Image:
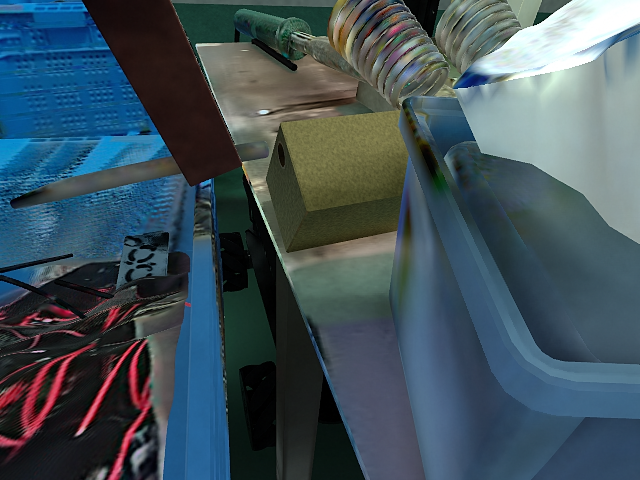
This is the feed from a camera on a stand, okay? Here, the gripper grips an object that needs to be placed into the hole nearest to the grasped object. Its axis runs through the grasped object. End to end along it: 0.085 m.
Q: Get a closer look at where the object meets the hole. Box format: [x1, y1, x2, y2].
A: [200, 110, 300, 210]
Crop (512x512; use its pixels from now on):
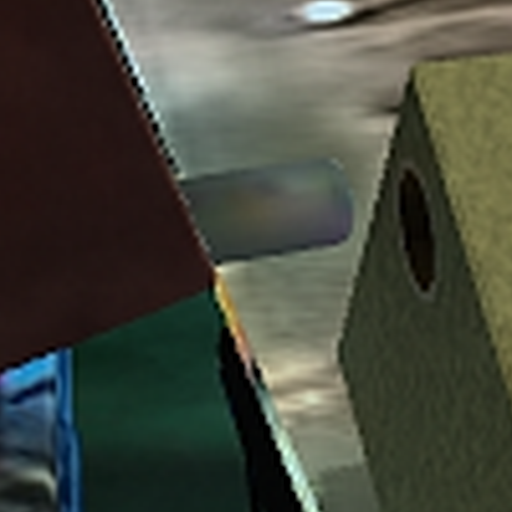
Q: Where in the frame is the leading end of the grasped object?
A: (351, 196)
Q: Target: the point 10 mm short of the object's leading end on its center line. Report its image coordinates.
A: (214, 223)
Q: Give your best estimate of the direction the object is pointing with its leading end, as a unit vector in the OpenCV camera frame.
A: [0.94, -0.24, 0.25]
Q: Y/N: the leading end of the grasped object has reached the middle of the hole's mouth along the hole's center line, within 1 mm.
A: No
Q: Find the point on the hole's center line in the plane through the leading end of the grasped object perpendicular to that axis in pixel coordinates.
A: (350, 239)
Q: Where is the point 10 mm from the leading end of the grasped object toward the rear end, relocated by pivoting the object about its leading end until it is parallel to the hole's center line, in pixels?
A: (213, 213)
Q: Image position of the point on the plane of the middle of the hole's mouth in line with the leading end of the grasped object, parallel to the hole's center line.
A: (418, 188)
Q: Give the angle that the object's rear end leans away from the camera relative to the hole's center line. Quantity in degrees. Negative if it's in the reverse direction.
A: 3
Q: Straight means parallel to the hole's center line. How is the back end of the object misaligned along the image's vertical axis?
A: Tilted down
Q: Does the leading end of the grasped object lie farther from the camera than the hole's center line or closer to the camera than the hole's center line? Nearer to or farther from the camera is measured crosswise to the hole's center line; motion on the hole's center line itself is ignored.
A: Closer
